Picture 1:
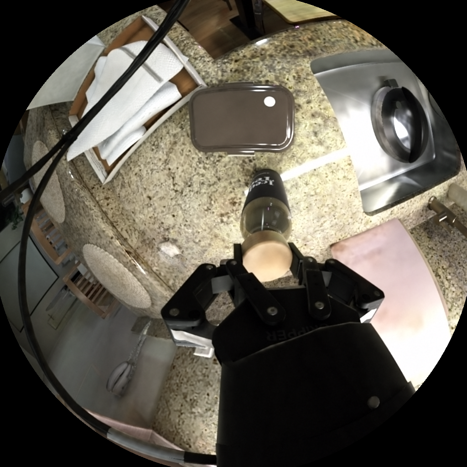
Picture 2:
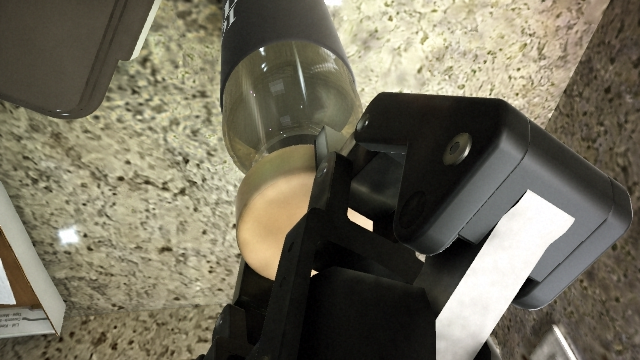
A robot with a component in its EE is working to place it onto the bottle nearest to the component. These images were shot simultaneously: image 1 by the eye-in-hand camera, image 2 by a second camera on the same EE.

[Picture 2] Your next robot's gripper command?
Tilt the component's rear end 4° left and 11° farther from the camera, pivoting on its leading end. Shift the component 2 mm right and 1 mm farther from the camera. Then guide it straight on.
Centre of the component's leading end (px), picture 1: [263, 250]
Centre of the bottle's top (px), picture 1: [265, 241]
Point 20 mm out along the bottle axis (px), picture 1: [264, 253]
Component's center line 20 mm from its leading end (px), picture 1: [267, 263]
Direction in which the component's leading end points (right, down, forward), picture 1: [-0.01, -0.51, 0.86]
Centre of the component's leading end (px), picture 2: [300, 201]
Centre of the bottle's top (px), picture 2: [301, 169]
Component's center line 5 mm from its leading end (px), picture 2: [302, 208]
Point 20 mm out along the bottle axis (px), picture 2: [306, 203]
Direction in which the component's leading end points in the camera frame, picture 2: [-0.19, -0.50, 0.84]
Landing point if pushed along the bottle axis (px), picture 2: [294, 168]
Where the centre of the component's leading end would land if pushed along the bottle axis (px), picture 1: [264, 239]
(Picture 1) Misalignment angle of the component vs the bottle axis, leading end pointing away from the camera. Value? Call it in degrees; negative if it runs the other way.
4
